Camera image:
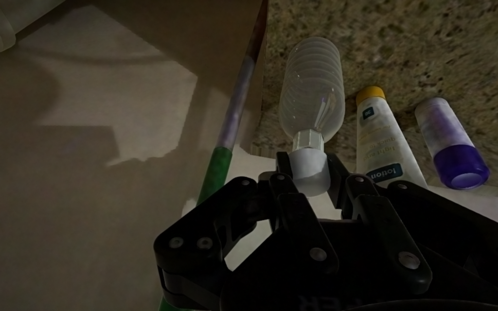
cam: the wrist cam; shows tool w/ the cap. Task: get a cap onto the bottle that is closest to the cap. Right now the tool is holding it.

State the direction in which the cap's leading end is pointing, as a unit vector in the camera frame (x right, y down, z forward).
[0.04, -0.82, 0.58]

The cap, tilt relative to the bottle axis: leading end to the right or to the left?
Left

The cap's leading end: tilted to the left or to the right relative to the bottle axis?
Left

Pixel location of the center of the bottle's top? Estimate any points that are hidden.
[307, 156]

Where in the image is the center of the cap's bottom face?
[305, 160]

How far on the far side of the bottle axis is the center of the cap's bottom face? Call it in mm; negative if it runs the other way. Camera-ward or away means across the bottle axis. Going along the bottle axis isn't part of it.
-10.1

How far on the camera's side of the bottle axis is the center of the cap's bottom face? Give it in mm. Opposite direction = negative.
10.1

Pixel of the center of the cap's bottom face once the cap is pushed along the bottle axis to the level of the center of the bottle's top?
[306, 146]

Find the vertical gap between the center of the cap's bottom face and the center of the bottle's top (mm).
13.7

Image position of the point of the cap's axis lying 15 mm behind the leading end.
[307, 179]

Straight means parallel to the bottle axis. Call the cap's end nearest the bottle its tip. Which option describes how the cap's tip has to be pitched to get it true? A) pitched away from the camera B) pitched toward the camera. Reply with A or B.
A

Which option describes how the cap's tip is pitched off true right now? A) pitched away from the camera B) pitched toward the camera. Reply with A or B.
B
